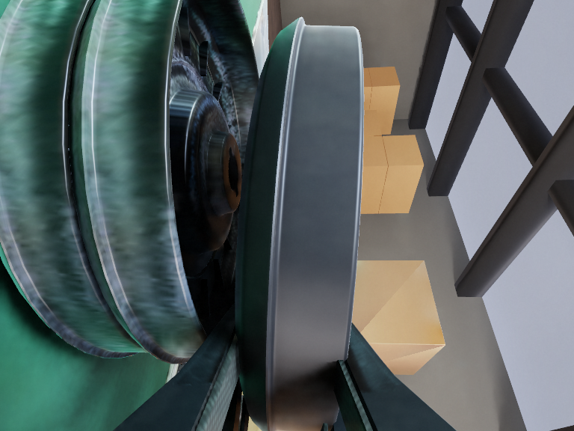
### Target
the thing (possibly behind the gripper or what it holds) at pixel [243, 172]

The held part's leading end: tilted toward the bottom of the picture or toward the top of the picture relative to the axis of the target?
up
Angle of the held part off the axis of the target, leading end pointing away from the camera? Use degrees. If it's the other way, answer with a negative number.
-1
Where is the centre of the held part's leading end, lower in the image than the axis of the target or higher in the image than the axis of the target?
lower
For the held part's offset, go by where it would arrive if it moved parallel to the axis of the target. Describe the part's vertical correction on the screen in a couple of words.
Move it up
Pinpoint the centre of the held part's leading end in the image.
(271, 223)
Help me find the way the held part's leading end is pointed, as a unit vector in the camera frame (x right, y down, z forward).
[-0.99, -0.07, 0.08]
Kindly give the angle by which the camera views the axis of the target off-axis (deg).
77°
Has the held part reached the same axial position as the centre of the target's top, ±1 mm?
no
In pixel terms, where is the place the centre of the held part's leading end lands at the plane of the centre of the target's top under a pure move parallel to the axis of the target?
(243, 223)
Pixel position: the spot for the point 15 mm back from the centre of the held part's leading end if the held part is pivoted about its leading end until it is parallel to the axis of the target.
(309, 222)
